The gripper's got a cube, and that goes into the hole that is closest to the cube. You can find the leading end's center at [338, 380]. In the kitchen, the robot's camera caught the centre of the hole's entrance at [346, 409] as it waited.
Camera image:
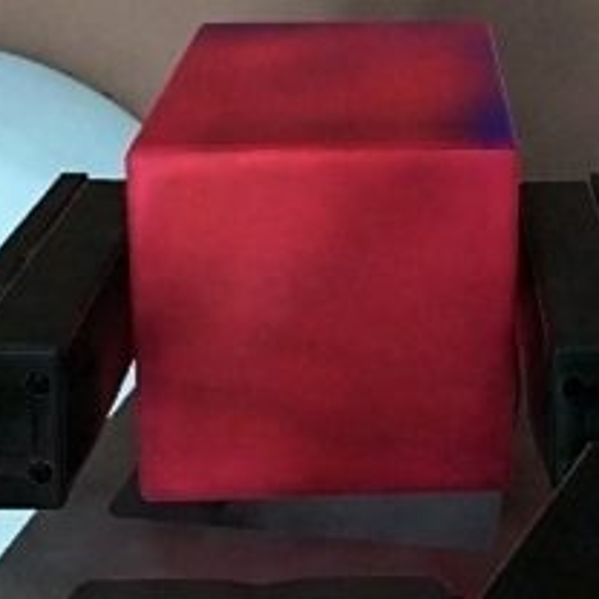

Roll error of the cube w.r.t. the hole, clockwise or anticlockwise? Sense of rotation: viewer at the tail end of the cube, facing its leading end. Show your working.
Across its leading end, its midline runs from [177, 383] to [497, 376]
Matched to the hole, that would run from [187, 362] to [496, 397]
So it's rolled about 12° anticlockwise
Final answer: Anticlockwise

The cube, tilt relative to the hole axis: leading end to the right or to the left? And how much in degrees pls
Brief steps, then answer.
Leading end at [338, 380]
30 mm back along its center line: [337, 198]
If it were straight, that would be at [331, 191]
The difference has a component of 4.9 px to the right
At about 6.73 px/mm, that's 4.9 / 6.73 = 0.7 mm
Its tail end leans asin(0.7 / 30) = 1° that way, so its leading end points to the left
Final answer: Left, 1°

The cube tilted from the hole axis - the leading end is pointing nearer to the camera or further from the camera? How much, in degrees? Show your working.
If it were straight, the cube would be seen about 59° from end-on
It's seen about 55° from end-on
Its tail end leans 59 - 55 = 4° nearer to the camera, so its leading end points further from the camera
Final answer: Further, 4°

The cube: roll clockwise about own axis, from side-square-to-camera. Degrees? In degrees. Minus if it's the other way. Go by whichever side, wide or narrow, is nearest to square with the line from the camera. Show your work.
Across its leading end, its midline runs from [177, 383] to [497, 376]
Square to the camera, that would run from [175, 390] to [496, 369]
So it's rolled about 4° clockwise
Final answer: 4
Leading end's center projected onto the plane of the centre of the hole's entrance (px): [340, 410]
